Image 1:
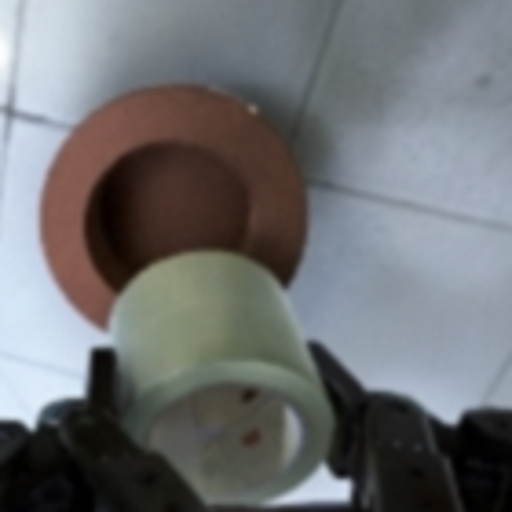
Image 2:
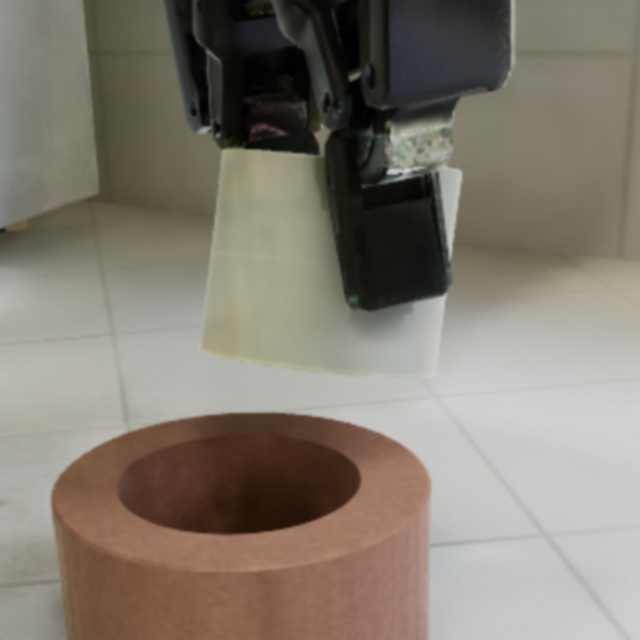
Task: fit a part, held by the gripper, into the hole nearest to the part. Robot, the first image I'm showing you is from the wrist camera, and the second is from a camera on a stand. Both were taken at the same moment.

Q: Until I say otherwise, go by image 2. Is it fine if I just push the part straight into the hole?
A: Not yet. Swing the part's tail end 9° to the left and 15° toward the viewer, pivoting on its leading end. Shift the part 19.6 mm to the left and 20.6 mm toward the viewer. Then push it straight in.
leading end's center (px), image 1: (197, 329)
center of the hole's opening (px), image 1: (167, 231)
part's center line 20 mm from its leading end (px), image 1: (207, 371)
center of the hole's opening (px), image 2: (237, 479)
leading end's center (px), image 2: (315, 362)
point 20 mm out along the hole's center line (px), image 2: (233, 401)
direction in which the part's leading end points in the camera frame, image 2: [-0.10, 0.98, 0.17]
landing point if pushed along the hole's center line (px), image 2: (316, 443)
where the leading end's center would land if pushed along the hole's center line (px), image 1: (199, 304)
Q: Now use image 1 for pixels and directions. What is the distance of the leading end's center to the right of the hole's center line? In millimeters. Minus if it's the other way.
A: +15.0
